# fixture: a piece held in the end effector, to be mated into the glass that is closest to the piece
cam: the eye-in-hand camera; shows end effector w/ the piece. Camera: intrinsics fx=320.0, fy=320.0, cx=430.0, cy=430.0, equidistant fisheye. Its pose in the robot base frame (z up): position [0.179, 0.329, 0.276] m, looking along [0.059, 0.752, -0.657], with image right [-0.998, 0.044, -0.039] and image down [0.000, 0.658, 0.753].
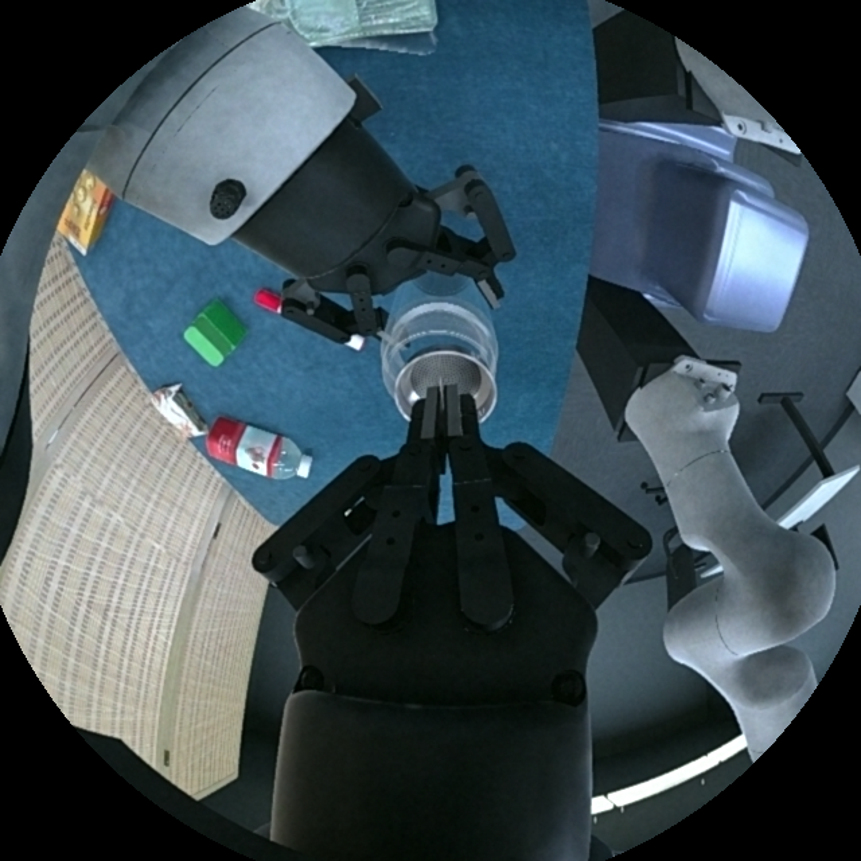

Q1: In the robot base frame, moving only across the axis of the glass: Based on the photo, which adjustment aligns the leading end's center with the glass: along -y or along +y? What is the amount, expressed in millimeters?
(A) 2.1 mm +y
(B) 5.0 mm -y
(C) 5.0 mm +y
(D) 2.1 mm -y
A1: A

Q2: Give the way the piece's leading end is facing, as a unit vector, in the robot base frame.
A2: [-0.01, 0.10, -0.99]

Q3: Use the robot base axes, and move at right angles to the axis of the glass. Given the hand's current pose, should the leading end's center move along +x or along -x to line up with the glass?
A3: +x

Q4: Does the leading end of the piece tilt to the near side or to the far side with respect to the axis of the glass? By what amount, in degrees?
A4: 6° to the far side

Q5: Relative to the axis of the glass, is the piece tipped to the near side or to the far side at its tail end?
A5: near side

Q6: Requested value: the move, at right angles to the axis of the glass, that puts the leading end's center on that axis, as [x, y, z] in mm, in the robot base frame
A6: [3.9, 2.1, 0.0]

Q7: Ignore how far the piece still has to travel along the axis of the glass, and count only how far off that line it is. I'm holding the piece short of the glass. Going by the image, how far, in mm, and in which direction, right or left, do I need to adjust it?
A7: 3.8 mm, left

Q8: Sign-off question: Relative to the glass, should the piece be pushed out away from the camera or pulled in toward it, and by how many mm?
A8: Out away from the camera, 2.3 mm
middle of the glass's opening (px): (438, 378)
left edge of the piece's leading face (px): (406, 379)
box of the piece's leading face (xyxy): [406, 344, 485, 410]
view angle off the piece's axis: 34°
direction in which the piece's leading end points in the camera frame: [0.05, -0.68, 0.73]
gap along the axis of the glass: 4.1 mm
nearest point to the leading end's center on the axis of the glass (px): (438, 383)
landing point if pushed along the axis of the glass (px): (445, 375)
